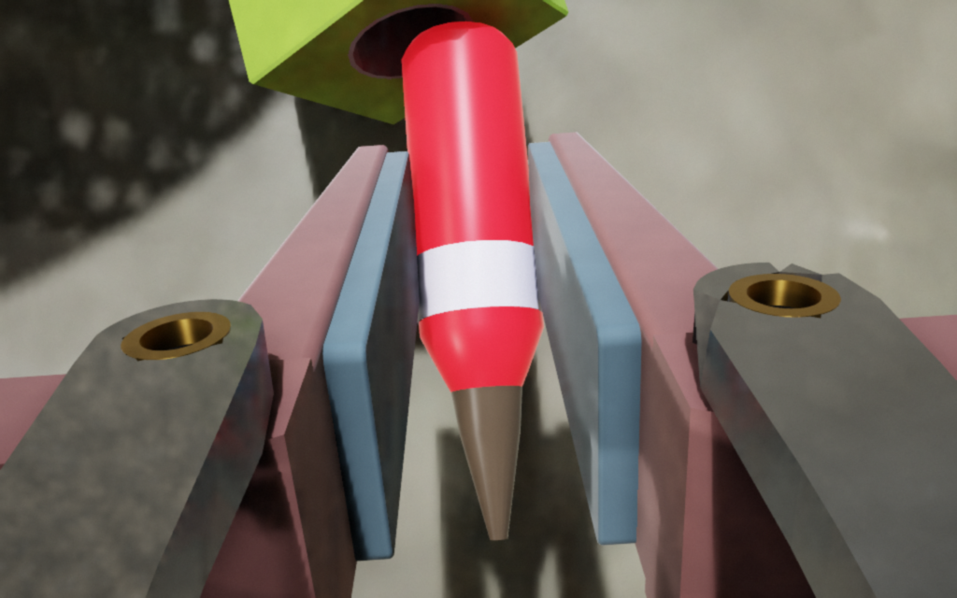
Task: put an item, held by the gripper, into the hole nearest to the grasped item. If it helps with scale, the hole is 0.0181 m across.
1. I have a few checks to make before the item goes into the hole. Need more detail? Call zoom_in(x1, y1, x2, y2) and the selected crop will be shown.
zoom_in(240, 0, 750, 510)
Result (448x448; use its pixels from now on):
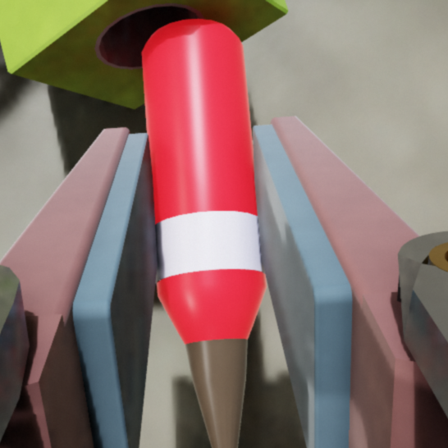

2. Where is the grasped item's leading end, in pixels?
[191, 42]

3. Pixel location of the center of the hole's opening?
[150, 38]

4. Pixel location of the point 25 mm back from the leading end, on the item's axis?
[202, 179]

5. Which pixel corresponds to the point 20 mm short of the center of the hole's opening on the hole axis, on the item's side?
[182, 143]

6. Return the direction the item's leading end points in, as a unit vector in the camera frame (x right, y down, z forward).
[-0.08, -0.98, 0.20]

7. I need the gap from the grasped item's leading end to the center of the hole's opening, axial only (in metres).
0.0026 m

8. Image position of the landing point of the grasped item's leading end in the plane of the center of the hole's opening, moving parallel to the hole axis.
[187, 29]

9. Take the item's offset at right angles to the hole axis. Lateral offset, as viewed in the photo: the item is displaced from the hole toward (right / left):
Right

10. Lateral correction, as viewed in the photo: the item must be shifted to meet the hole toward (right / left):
Left

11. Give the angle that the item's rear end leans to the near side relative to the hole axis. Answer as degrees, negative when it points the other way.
1

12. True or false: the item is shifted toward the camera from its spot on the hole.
False

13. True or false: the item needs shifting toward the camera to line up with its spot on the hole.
True

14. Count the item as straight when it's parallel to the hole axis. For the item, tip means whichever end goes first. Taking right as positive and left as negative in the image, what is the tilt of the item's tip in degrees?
12°
